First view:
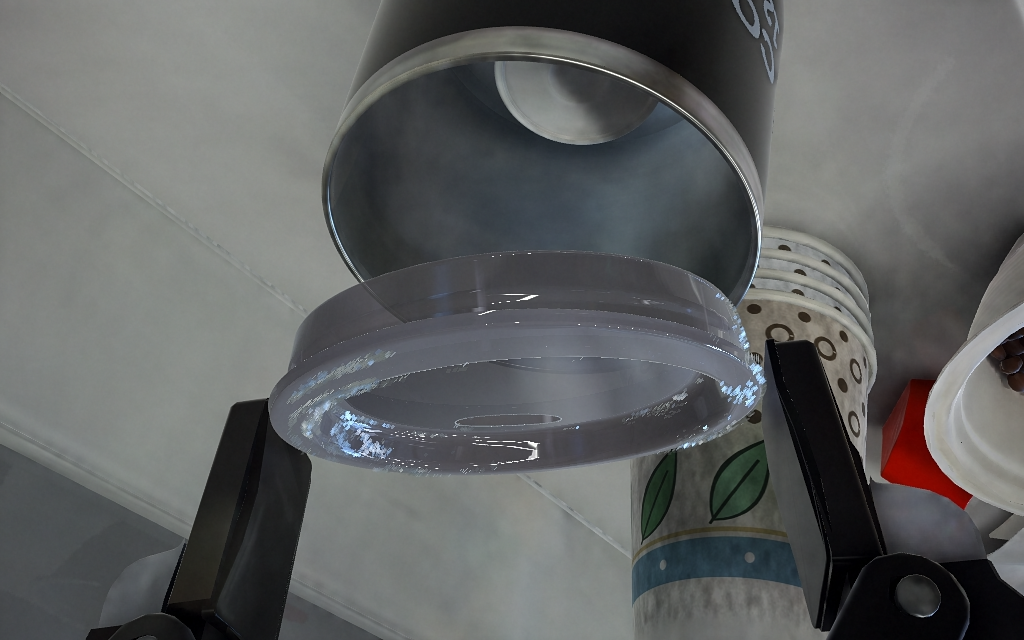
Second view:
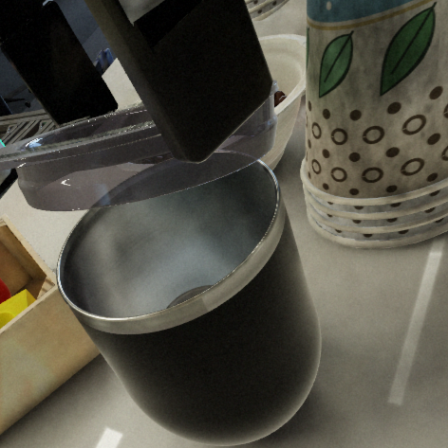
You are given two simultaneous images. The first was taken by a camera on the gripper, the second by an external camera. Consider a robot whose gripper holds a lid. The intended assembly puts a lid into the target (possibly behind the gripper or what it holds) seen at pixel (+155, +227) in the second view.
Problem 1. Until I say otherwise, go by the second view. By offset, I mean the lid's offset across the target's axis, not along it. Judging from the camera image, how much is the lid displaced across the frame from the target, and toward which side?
4.0 mm toward the right
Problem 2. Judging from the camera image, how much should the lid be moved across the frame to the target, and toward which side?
4.0 mm toward the left
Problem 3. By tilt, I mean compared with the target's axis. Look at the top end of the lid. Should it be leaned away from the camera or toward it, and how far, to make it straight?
Toward the camera, 16 degrees
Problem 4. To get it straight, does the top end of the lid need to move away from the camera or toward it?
Toward
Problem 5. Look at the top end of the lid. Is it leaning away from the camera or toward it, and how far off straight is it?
Away from the camera, 16 degrees
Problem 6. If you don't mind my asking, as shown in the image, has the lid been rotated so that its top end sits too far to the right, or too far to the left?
Its top end sits 16° too far to the right.
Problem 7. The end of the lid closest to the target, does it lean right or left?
It leans left.
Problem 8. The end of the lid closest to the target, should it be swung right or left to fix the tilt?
It should be swung right.
